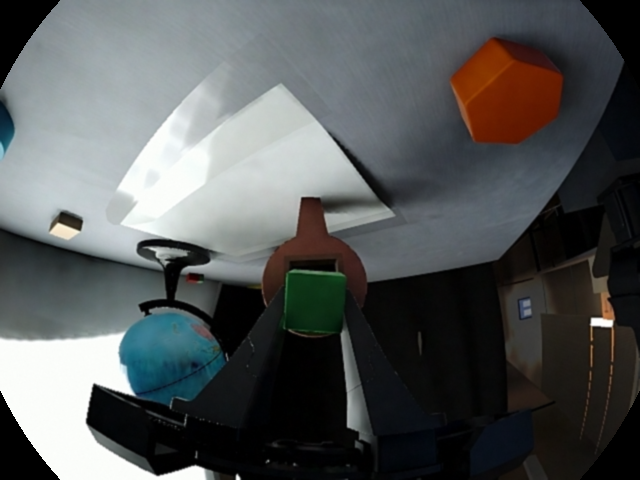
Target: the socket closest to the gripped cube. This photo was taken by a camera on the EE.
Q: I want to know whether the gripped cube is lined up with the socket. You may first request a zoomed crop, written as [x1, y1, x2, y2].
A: [250, 230, 370, 350]
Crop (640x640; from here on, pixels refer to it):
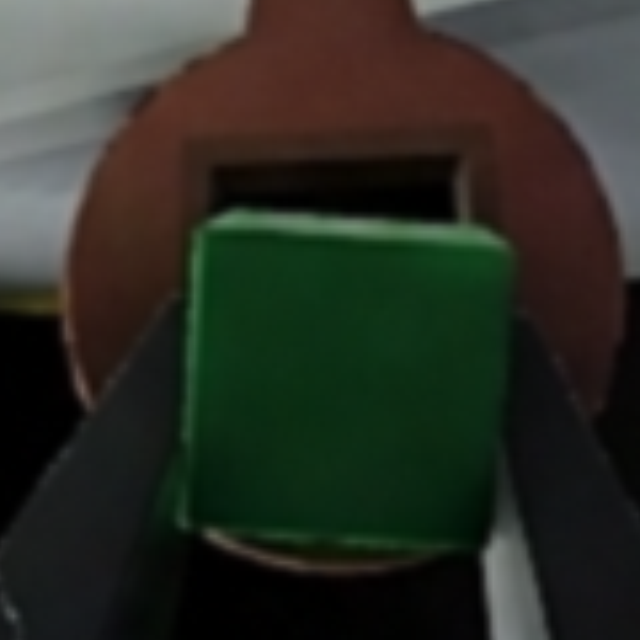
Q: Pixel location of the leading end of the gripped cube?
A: (350, 345)
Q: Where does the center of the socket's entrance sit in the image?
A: (343, 286)
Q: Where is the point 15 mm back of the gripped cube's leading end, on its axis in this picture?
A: (347, 370)
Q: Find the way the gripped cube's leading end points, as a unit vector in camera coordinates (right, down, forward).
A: [0.00, 0.07, 1.00]
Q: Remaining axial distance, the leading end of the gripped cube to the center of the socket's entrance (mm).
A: Hard to tell when looking along the axis: about 0 to 14 mm. A side view would help.
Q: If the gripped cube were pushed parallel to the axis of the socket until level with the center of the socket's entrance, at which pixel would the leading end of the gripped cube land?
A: (350, 351)
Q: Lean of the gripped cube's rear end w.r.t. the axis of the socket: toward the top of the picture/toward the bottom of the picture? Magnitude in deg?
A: 13° down
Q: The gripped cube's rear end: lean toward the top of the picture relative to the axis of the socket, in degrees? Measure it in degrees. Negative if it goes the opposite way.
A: -13
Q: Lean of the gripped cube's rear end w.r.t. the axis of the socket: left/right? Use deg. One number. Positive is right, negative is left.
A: -1
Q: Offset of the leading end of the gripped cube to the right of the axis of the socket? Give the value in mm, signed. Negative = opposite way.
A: 1
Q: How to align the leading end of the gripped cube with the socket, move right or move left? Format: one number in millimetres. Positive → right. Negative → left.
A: -1
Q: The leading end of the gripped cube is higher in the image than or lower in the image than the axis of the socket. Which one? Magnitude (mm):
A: 7 mm lower
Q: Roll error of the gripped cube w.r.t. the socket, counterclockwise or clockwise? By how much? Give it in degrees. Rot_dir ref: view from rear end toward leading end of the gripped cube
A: 7° clockwise
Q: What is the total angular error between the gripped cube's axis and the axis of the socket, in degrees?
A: 14
